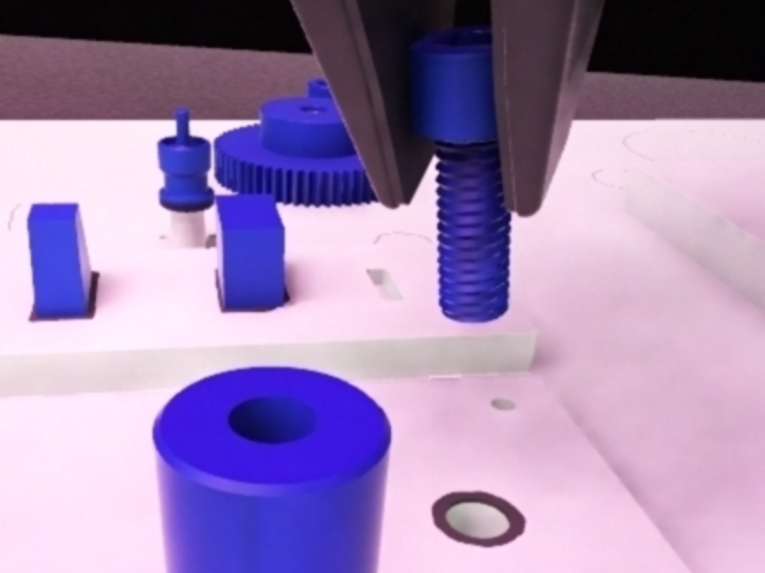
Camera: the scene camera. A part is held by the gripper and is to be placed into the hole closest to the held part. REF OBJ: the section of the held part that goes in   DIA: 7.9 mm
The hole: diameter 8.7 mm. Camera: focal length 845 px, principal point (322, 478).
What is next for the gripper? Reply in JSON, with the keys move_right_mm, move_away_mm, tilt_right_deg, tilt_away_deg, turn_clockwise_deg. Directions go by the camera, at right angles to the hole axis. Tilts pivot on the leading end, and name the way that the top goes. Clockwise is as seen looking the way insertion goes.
{"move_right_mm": 4.7, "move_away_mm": 1.4, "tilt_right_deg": 7, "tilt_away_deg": 4, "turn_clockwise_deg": 0}
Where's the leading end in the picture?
(473, 307)
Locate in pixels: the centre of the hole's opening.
(477, 517)
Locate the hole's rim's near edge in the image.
(474, 537)
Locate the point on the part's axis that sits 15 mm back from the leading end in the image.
(473, 174)
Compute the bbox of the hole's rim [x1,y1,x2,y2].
[445, 498, 509, 538]
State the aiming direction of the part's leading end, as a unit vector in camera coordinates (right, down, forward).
[0.10, 0.79, 0.60]
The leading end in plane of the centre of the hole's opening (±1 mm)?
no
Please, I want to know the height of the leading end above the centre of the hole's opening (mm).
30.6 mm
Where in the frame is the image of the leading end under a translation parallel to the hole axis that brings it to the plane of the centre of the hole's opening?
(441, 517)
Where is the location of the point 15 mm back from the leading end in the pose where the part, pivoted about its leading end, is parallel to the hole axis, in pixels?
(493, 172)
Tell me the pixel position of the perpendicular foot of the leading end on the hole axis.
(515, 307)
